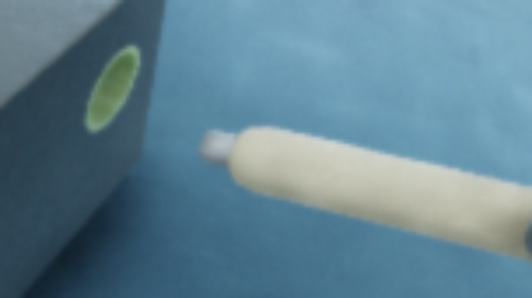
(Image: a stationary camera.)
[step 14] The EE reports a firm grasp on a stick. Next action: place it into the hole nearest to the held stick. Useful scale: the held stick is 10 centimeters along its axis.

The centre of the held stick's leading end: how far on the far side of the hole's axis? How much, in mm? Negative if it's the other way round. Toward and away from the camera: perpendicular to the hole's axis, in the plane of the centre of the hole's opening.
-2.9
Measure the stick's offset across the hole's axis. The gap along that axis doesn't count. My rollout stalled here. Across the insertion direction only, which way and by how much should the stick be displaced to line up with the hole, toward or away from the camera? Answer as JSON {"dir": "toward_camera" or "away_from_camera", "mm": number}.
{"dir": "away_from_camera", "mm": 2.9}
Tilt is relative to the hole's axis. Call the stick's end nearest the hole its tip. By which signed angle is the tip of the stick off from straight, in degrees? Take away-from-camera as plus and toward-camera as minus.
+12°
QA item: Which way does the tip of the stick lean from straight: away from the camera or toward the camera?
The tip leans 12° away from the camera.
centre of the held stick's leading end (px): [204, 145]
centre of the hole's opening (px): [113, 88]
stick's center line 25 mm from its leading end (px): [329, 175]
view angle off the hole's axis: 71 deg
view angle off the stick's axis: 66 deg
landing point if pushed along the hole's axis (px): [102, 98]
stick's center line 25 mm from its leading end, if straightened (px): [325, 201]
